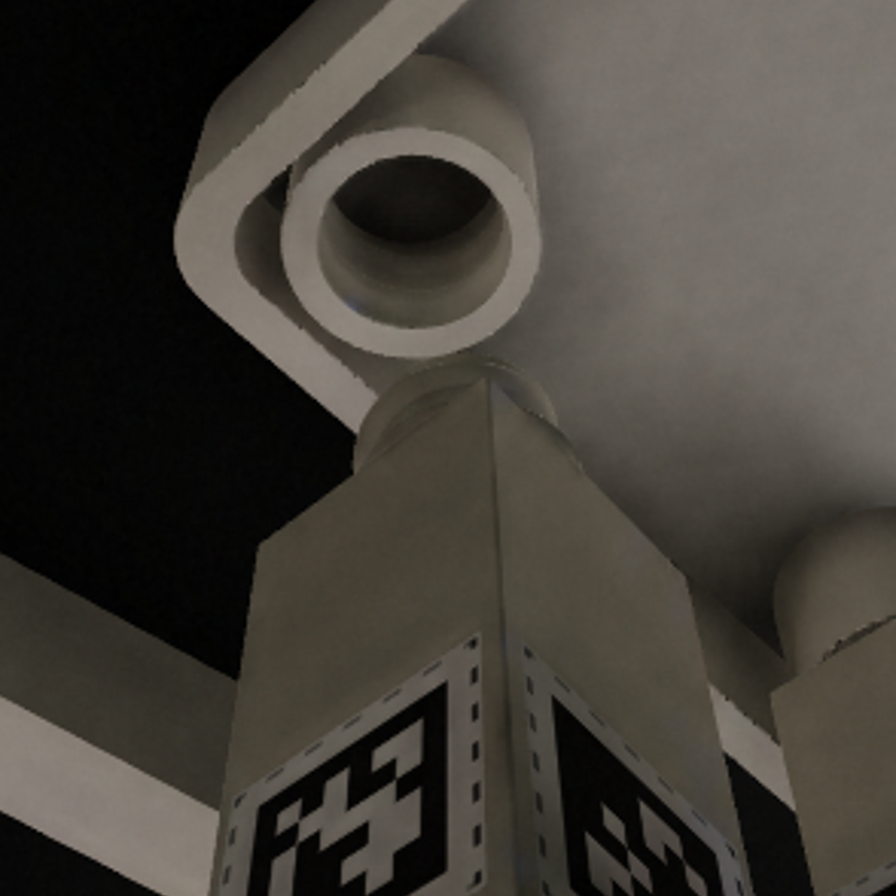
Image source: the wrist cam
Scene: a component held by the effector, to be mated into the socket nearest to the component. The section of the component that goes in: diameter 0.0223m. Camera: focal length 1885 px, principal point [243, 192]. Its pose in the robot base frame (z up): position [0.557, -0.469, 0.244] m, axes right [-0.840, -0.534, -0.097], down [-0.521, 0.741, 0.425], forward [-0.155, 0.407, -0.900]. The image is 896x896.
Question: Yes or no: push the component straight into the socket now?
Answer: No. Move the component 6 mm left and 6 mm towards the camera. Then push it straight in.

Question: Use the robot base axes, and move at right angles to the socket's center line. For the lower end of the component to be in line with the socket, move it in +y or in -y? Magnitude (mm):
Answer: -y, 2 mm

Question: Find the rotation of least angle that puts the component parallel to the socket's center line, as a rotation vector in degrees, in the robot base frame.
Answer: [-2, -1, 0]

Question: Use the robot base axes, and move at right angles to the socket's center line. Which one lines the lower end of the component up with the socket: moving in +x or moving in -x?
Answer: +x

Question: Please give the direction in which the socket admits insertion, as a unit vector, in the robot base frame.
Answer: [0.00, 0.00, -1.00]
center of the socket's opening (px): [413, 244]
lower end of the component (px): [465, 427]
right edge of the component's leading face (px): [557, 429]
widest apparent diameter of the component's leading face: 182 px
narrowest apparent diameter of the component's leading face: 156 px
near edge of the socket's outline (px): [413, 155]
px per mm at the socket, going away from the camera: 7.1

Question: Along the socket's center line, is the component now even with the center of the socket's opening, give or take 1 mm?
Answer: no
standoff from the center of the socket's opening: 33 mm
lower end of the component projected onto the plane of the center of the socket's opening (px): [463, 289]
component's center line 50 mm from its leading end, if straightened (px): [470, 735]
